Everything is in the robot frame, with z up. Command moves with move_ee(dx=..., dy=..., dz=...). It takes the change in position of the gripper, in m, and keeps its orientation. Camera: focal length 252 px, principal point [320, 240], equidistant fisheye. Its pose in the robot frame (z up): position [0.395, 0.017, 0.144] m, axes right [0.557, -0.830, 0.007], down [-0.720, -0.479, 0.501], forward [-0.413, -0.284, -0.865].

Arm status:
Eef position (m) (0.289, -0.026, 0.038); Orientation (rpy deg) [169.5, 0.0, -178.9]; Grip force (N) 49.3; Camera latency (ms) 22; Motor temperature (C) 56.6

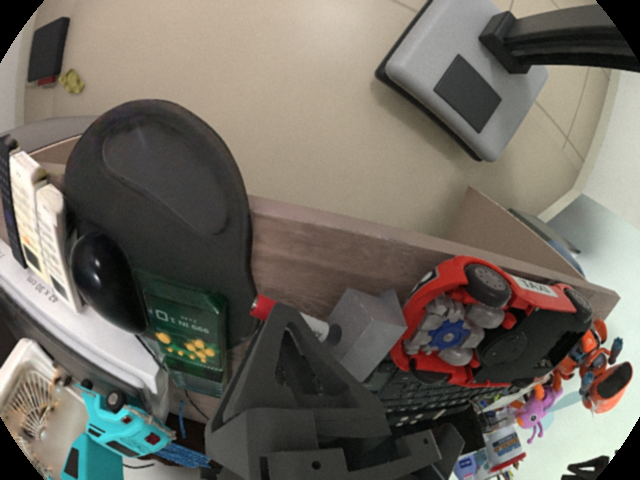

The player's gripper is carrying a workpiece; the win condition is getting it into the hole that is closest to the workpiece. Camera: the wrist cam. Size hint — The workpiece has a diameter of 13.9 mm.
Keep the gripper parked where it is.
move_ee(dx=0.000, dy=0.000, dz=0.000)
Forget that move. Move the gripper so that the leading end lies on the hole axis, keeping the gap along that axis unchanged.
move_ee(dx=0.000, dy=0.000, dz=0.000)
